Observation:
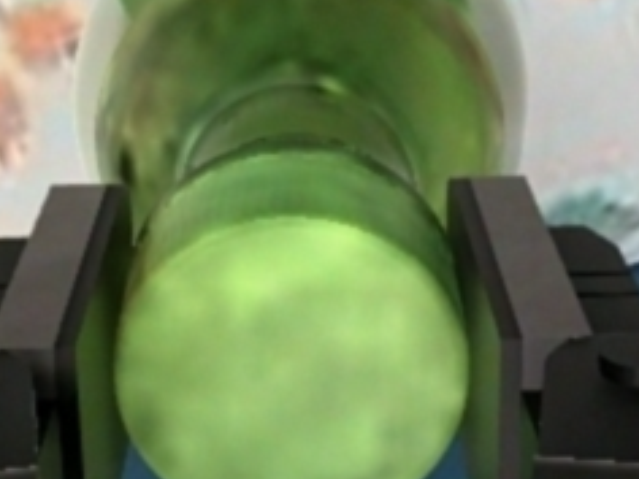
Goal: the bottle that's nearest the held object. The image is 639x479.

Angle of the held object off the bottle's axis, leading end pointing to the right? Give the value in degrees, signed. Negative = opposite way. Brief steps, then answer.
Leading end at (292, 293)
10 mm back along its center line: (291, 343)
If it were straight, that would be at (291, 337)
The difference has a component of 1.0 px to the right
At about 11.59 px/mm, that's 1.0 / 11.59 = 0.1 mm
Its rear end leans asin(0.1 / 10) = 1° that way, so its leading end points to the left
So: -1

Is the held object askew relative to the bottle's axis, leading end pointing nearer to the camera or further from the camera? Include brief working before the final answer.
Leading end at (292, 293)
10 mm back along its center line: (291, 343)
If it were straight, that would be at (291, 337)
The difference has a component of 5.5 px further from the camera
At about 10.72 px/mm, that's 5.5 / 10.72 = 0.5 mm
Its rear end leans asin(0.5 / 10) = 3° that way, so its leading end points nearer to the camera
So: Nearer

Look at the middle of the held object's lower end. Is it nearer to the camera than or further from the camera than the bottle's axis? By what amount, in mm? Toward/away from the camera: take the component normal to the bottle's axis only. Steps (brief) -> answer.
Leading end at (292, 293), bottle at (296, 247)
Gap along the axis ≈ 22.3 mm
Pushed straight on, it lands at (295, 212)
Its miss has a component of 35.2 px nearer to the camera
Scale that way ≈ 8.98 px/mm
Offset = 35.2 / 8.98 = 3.9 mm
So: Nearer, 3.9 mm
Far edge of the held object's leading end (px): (288, 439)
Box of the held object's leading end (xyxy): [127, 138, 457, 439]
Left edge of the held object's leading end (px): (127, 288)
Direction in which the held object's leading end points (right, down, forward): [0.01, -0.31, 0.95]
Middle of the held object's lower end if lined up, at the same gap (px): (294, 333)
